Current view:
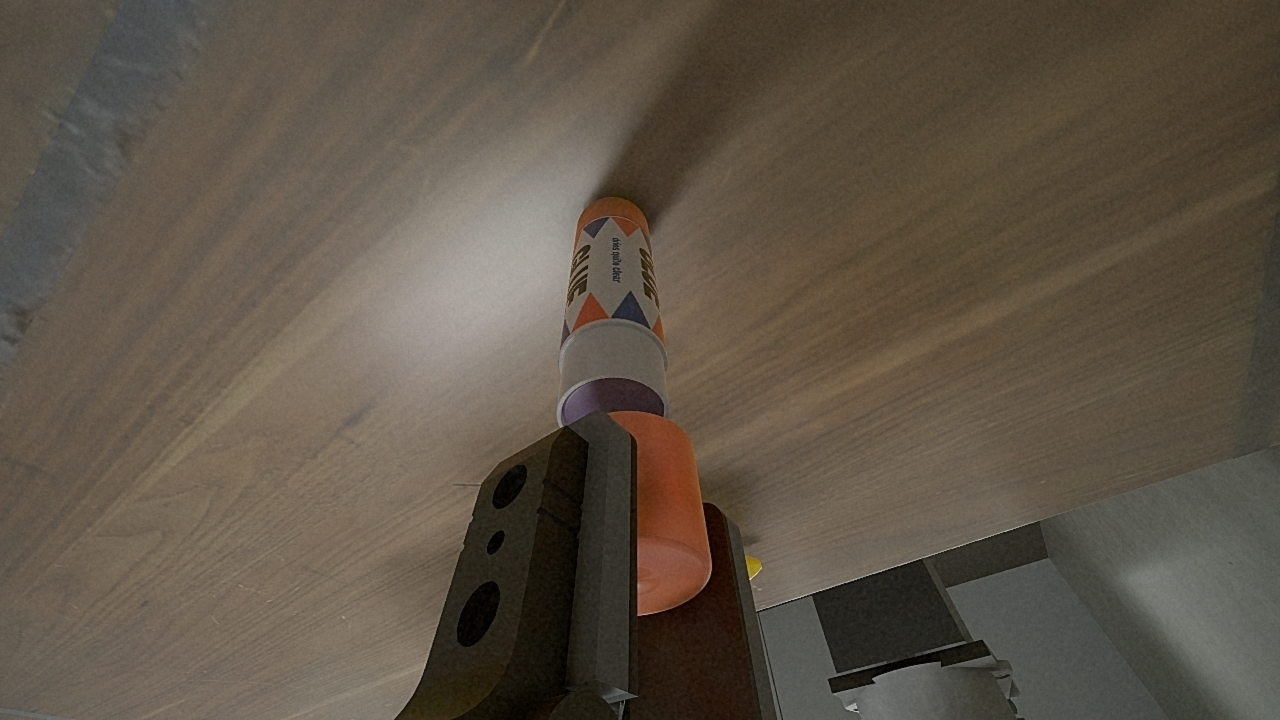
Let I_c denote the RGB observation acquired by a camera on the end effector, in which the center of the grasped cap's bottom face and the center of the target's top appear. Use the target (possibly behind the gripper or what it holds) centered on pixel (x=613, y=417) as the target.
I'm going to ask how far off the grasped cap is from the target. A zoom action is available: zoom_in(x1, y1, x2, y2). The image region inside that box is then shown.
zoom_in(520, 310, 730, 520)
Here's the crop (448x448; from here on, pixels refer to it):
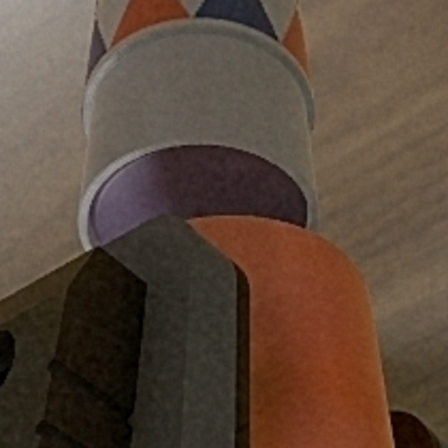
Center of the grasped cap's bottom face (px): (226, 318)
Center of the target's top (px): (199, 228)
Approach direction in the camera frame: [-0.05, -0.64, 0.77]
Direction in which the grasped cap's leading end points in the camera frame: [-0.05, -0.61, 0.79]
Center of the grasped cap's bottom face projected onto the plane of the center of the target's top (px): (224, 229)
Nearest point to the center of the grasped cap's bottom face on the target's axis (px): (199, 317)
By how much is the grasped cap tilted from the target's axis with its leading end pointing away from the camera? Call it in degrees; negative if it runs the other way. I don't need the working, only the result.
2
